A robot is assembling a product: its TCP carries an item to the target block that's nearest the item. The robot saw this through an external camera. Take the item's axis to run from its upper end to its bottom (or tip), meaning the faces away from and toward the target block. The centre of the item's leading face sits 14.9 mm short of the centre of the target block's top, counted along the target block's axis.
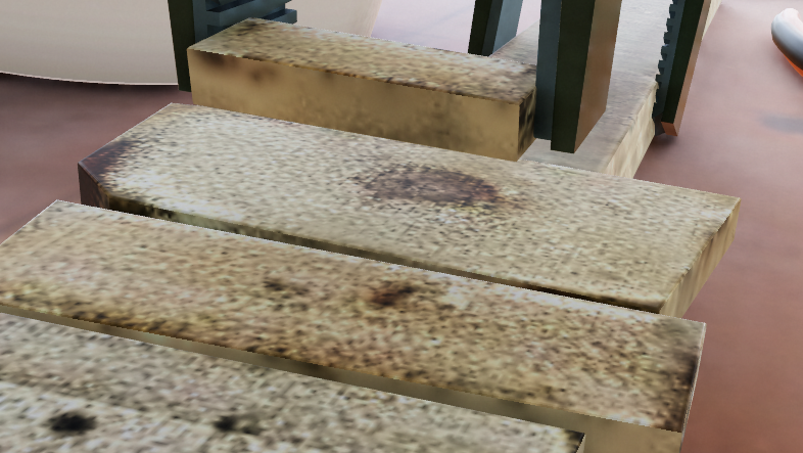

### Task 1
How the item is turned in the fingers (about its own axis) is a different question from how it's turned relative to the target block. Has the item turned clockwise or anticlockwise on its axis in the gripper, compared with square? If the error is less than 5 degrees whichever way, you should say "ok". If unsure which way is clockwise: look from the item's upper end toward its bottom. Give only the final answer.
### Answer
ok

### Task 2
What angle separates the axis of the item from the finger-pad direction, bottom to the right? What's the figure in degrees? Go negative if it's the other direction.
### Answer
0

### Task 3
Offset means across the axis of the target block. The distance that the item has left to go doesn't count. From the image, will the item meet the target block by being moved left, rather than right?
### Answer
No

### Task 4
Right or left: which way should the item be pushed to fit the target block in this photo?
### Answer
It should be pushed to the right.

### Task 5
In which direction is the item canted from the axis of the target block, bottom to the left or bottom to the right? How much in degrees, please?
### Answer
Right, 3 degrees

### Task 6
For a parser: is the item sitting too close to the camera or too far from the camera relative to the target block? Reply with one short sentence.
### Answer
It is too close to the camera.

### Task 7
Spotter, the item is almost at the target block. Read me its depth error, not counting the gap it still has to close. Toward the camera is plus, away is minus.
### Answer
+7 mm

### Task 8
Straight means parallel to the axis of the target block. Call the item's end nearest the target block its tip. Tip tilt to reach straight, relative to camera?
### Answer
5° toward the camera.

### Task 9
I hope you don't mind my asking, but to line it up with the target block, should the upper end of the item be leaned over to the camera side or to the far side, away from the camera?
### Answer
Far side

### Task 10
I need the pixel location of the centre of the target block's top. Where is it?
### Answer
(410, 191)

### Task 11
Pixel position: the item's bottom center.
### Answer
(377, 114)

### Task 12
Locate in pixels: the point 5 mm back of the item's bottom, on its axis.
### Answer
(376, 82)

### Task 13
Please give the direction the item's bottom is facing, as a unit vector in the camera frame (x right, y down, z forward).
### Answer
[-0.10, 0.87, 0.49]

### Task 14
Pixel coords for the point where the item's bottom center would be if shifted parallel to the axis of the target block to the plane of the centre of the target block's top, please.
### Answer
(374, 205)

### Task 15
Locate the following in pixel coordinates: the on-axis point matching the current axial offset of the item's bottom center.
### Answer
(414, 103)
